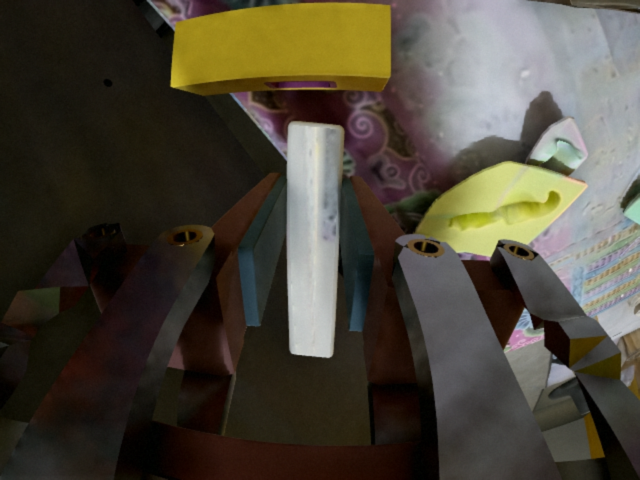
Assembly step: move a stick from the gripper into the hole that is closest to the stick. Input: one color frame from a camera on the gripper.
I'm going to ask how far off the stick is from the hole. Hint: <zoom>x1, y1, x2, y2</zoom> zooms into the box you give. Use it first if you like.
<zoom>170, 50, 480, 360</zoom>
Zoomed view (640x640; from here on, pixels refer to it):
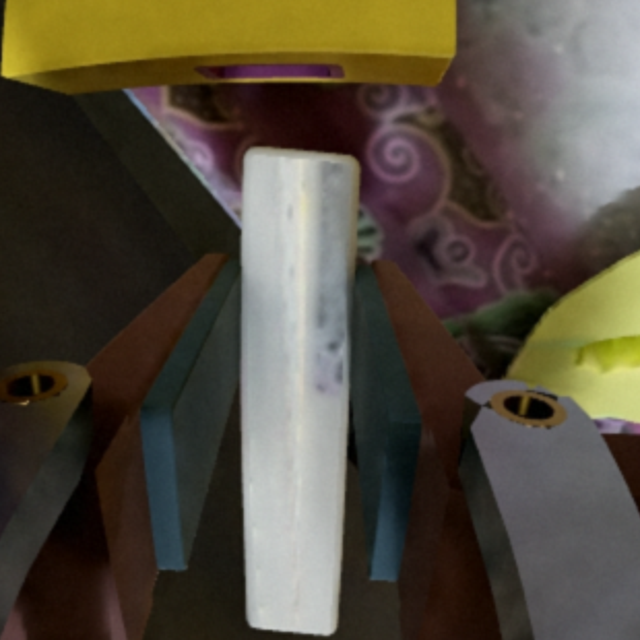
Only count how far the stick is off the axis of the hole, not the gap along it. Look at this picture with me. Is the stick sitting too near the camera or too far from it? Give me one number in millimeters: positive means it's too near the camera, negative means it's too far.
+4.7 mm
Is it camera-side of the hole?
Yes.
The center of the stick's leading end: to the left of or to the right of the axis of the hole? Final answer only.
right
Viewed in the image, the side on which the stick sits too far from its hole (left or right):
Right
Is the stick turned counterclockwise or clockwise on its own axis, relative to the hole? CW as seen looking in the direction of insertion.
clockwise
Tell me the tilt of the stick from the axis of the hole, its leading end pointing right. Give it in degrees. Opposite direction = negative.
1
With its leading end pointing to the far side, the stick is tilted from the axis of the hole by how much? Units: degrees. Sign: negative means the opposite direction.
0
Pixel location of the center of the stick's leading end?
(300, 148)
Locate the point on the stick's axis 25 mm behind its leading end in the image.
(295, 290)
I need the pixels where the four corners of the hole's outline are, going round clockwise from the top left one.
(205, 67), (327, 65), (331, 77), (219, 78)
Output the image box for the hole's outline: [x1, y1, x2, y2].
[205, 65, 331, 78]
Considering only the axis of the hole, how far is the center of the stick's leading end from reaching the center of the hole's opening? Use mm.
14.7 mm
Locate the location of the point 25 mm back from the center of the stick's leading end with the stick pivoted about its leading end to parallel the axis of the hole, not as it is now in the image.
(297, 290)
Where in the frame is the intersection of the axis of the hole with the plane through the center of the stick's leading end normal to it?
(268, 150)
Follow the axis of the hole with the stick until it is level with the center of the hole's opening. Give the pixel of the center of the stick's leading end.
(303, 66)
